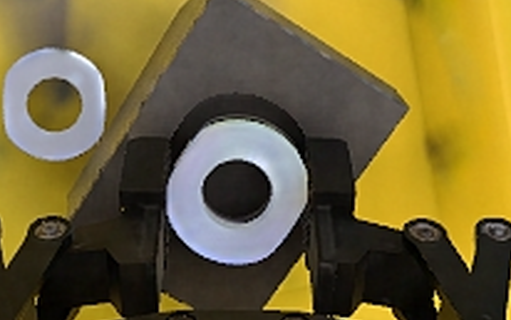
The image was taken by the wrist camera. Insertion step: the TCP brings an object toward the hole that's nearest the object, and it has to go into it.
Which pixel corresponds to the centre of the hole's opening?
(234, 167)
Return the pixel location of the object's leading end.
(236, 183)
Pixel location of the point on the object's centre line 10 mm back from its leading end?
(237, 195)
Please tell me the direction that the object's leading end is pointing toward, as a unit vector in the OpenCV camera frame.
[0.00, -0.22, 0.98]
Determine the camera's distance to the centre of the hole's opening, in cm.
18.5 cm
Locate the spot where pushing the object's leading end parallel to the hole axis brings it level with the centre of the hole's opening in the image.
(235, 177)
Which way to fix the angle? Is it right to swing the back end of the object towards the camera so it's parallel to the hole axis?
No
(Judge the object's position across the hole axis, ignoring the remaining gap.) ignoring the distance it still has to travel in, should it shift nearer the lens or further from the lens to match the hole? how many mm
nearer the lens, 2 mm
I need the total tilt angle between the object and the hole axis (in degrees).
8.1°
